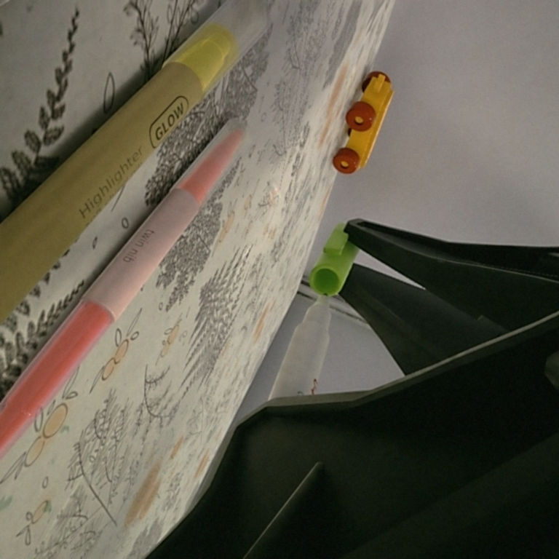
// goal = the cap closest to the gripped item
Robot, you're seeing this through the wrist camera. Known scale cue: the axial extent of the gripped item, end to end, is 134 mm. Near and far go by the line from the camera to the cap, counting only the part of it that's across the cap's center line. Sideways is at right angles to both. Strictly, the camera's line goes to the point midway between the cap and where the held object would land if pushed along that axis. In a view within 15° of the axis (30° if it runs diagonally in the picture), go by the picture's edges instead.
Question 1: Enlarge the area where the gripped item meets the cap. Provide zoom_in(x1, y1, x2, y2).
zoom_in(270, 250, 380, 360)
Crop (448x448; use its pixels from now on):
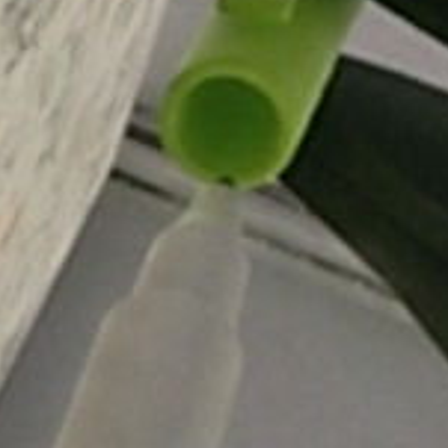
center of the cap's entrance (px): (227, 125)
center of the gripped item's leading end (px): (227, 179)
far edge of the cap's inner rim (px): (205, 168)
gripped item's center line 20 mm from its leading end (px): (180, 322)
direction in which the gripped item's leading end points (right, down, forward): [0.24, -0.48, 0.84]
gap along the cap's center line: 2.8 mm
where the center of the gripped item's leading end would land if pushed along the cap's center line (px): (234, 165)
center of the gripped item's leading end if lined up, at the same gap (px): (220, 138)
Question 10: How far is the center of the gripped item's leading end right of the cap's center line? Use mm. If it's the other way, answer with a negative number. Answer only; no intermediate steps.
1.9
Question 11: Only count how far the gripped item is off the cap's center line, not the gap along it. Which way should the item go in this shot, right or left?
It should go left.
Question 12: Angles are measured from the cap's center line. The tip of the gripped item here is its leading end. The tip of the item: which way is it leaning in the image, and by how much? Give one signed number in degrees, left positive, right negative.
4°
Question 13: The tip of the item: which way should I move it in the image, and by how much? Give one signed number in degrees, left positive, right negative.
-4°
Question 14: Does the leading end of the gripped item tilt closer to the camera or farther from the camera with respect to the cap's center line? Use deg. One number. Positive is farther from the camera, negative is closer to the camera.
-7
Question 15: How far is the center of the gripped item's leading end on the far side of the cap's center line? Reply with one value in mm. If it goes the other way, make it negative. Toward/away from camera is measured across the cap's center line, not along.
2.9
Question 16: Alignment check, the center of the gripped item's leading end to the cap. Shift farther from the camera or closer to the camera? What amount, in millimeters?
2.9 mm closer
